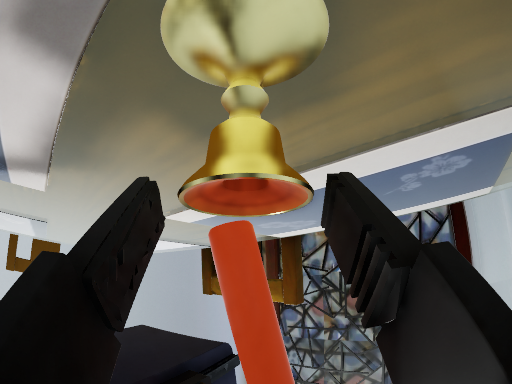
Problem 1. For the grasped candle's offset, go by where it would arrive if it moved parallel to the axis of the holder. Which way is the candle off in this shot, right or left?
It's off to the left.
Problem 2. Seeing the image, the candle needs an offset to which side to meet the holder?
The right
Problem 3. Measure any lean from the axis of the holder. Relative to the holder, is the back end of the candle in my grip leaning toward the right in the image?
Yes
